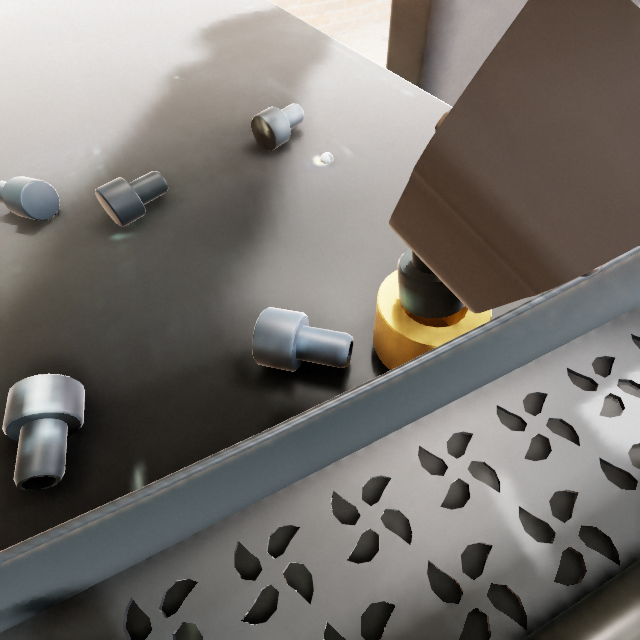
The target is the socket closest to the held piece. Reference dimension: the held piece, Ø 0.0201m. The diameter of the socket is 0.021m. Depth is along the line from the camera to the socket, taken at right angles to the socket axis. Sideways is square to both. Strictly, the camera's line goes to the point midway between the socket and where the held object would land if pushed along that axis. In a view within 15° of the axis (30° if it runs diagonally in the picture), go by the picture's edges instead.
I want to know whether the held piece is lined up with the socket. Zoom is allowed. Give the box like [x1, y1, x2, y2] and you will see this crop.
[330, 230, 480, 380]
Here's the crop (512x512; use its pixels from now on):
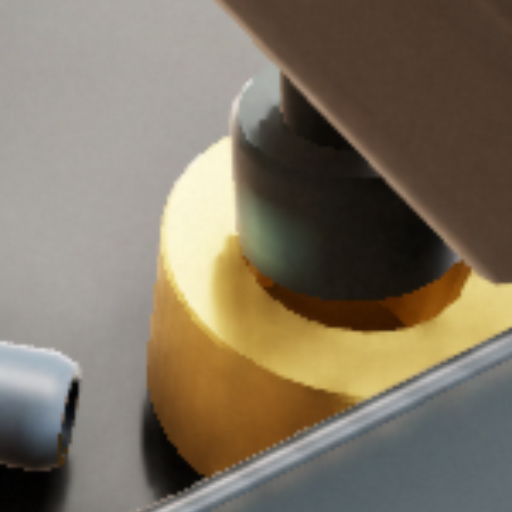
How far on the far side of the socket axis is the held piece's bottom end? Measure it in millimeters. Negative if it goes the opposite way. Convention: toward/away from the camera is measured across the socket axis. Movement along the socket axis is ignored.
-2
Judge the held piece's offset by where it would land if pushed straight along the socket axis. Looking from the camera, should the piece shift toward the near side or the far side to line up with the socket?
Far side
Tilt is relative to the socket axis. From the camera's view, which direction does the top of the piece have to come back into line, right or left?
Right
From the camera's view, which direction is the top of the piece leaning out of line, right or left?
Left
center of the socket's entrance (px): (353, 241)
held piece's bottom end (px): (351, 229)
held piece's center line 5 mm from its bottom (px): (352, 187)
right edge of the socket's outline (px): (471, 272)
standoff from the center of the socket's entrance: 4 mm
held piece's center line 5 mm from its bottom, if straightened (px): (362, 191)
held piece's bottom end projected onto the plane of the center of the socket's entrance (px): (343, 255)
